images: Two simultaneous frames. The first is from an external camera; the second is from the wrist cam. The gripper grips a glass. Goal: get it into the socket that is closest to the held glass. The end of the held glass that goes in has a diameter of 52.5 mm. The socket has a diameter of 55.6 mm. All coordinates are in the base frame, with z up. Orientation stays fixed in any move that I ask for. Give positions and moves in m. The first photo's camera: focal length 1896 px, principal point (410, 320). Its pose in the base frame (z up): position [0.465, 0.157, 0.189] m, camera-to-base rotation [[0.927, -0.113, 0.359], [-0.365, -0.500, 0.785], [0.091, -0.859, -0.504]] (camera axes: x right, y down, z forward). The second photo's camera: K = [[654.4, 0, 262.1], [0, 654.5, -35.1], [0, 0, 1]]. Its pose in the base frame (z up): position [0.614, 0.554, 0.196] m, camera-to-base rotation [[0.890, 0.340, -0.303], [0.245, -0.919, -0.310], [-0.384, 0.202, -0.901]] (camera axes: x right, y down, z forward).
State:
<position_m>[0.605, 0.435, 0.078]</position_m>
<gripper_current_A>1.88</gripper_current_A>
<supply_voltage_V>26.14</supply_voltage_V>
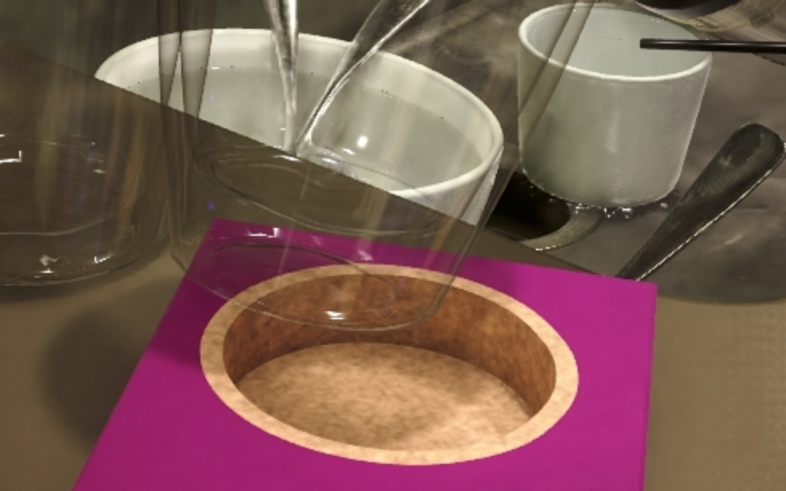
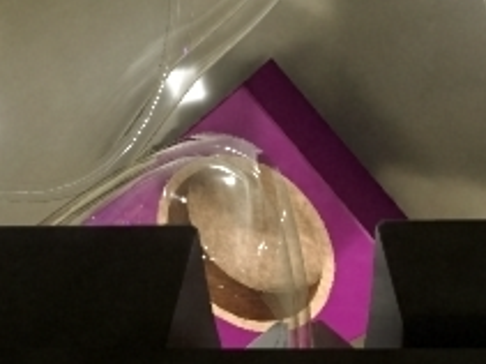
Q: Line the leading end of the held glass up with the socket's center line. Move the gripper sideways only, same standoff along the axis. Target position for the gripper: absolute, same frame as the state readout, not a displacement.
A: [0.615, 0.418, 0.078]
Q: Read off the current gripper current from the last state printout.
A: 1.88 A
